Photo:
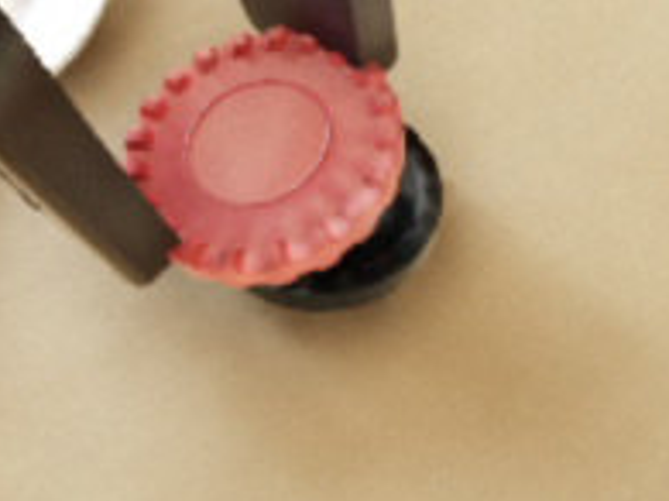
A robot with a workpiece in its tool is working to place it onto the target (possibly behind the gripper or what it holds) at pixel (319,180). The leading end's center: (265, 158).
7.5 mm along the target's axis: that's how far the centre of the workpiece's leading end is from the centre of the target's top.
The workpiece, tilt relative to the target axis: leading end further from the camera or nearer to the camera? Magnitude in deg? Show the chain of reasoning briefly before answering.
Leading end at (265, 158)
10 mm back along its center line: (240, 107)
If it were straight, that would be at (258, 96)
The difference has a component of 7.8 px nearer to the camera
At about 6.93 px/mm, that's 7.8 / 6.93 = 1.1 mm
Its upper end leans asin(1.1 / 10) = 6° that way, so its leading end points further from the camera
Answer: Further, 6 degrees
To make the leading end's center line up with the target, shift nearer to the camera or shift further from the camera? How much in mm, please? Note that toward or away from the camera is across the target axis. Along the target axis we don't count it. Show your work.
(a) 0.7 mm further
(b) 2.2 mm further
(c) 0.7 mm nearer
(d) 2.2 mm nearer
Leading end at (265, 158), target at (319, 180)
Gap along the axis ≈ 7.5 mm
Pushed straight on, it lands at (269, 197)
Its miss has a component of 13.9 px nearer to the camera
Scale that way ≈ 6.39 px/mm
Offset = 13.9 / 6.39 = 2.2 mm
Answer: b
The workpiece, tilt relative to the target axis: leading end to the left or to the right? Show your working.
Leading end at (265, 158)
10 mm back along its center line: (240, 107)
If it were straight, that would be at (258, 96)
The difference has a component of 18.8 px to the left
At about 9.8 px/mm, that's 18.8 / 9.8 = 1.9 mm
Its upper end leans asin(1.9 / 10) = 11° that way, so its leading end points to the right
Answer: Right
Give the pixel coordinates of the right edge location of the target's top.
(443, 175)
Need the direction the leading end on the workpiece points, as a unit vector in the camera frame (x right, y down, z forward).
[0.18, 0.41, 0.90]
